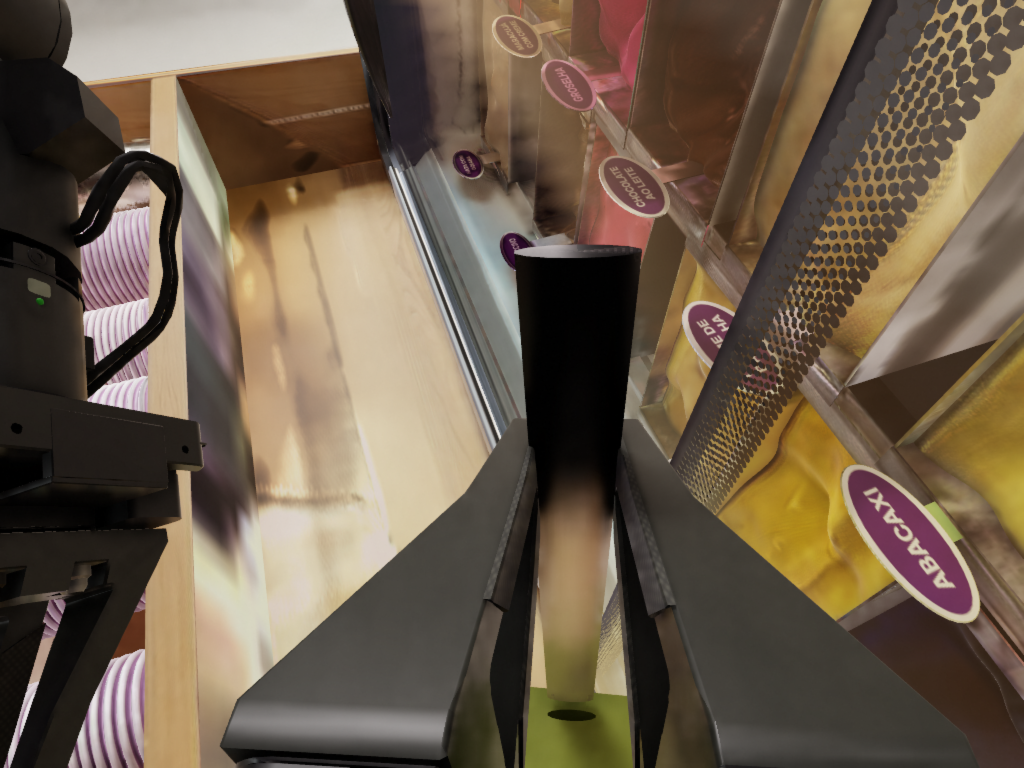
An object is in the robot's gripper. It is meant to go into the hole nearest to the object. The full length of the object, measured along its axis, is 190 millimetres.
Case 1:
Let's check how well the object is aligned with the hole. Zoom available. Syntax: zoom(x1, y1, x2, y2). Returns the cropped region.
zoom(500, 580, 670, 750)
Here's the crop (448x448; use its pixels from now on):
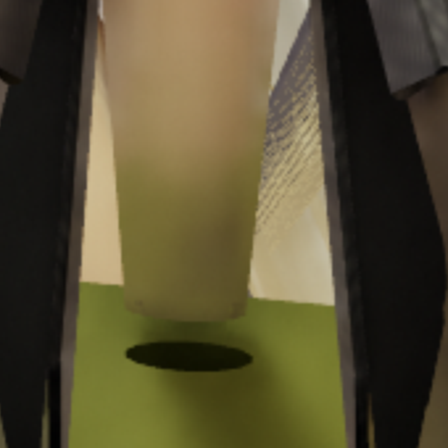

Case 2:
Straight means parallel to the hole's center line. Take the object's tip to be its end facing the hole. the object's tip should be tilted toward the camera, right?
yes

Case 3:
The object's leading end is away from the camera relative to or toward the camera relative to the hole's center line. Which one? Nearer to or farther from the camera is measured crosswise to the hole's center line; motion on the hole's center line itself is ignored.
Away

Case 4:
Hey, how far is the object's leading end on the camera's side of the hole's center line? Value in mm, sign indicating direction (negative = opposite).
-5

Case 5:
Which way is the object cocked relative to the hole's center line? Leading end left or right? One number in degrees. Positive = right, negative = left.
0

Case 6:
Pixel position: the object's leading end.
[185, 309]

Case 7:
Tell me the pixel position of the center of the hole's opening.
[188, 356]

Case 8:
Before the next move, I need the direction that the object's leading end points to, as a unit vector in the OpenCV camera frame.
[0.07, 0.68, 0.73]

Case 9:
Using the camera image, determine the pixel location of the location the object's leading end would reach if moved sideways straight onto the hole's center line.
[188, 345]

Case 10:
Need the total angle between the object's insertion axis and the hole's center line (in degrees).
5 deg
